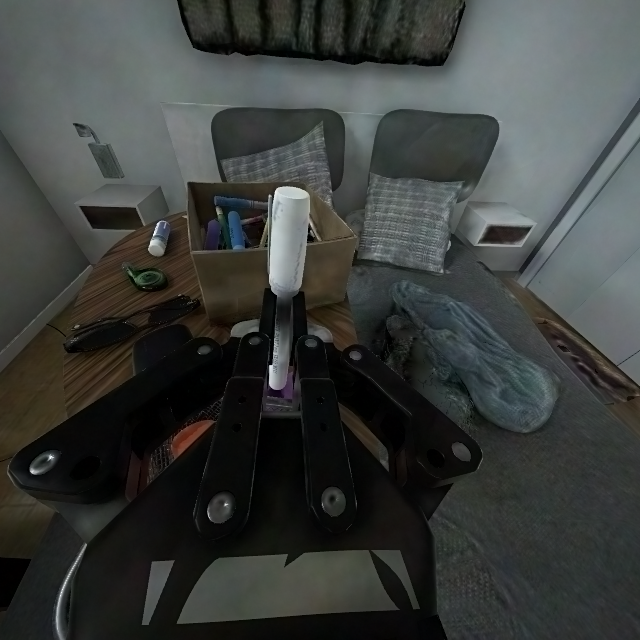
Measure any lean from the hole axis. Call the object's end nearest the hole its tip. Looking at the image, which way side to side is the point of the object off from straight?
Left
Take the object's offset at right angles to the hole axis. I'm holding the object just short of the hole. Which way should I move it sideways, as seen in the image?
Left.
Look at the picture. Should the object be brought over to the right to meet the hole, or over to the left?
left
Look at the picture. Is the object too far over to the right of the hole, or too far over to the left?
right
